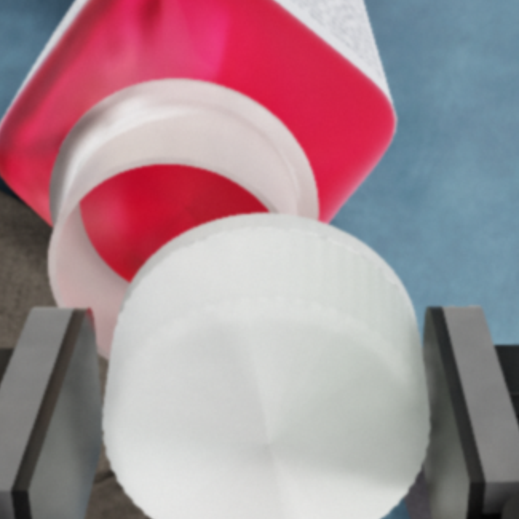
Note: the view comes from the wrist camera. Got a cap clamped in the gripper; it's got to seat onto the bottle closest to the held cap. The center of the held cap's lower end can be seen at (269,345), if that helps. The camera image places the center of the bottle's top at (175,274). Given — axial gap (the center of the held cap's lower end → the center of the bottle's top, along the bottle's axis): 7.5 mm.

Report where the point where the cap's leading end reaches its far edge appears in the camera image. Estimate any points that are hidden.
(254,461)

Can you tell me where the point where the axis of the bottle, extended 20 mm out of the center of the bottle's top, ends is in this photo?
(160,351)

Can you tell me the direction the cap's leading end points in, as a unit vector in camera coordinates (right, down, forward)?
[-0.08, -0.50, 0.86]

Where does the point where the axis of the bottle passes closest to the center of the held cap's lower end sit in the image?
(170,300)

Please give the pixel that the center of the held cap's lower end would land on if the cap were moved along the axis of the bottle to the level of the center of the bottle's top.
(269,317)

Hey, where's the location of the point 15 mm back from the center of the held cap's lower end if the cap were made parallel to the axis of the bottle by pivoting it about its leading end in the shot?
(267,409)

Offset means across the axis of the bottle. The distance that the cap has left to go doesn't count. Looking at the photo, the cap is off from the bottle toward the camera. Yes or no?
No

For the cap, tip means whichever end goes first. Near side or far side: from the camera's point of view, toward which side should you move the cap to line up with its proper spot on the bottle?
Near side

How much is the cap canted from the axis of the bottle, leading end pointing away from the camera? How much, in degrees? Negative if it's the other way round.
-4

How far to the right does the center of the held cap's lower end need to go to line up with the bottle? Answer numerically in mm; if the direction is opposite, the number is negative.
-13.6
